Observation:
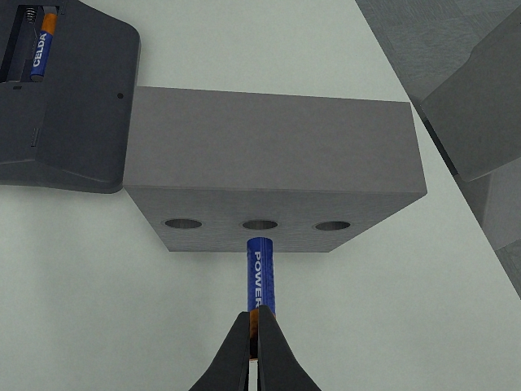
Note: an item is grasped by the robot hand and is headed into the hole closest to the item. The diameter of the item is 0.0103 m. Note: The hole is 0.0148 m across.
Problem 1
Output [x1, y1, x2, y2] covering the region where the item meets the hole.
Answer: [180, 190, 330, 340]
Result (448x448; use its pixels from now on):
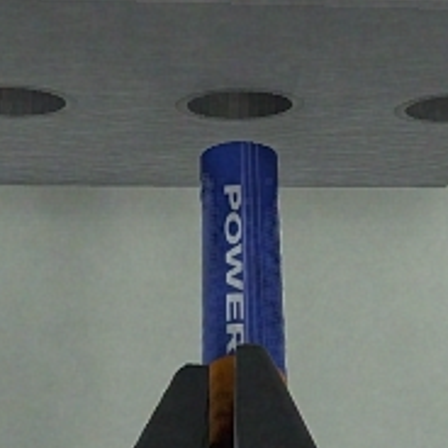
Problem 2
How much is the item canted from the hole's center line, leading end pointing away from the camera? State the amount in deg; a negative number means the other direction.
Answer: +11.3
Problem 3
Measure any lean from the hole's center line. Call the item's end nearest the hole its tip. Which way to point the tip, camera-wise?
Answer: Toward the camera.
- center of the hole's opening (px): x=239, y=105
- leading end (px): x=238, y=152
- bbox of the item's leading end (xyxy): [200, 136, 277, 166]
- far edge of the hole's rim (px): x=240, y=118
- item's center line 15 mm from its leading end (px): x=241, y=262
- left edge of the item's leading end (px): x=200, y=153
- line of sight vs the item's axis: 66.6°
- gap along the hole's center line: 7 mm
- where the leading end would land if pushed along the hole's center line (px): x=237, y=99
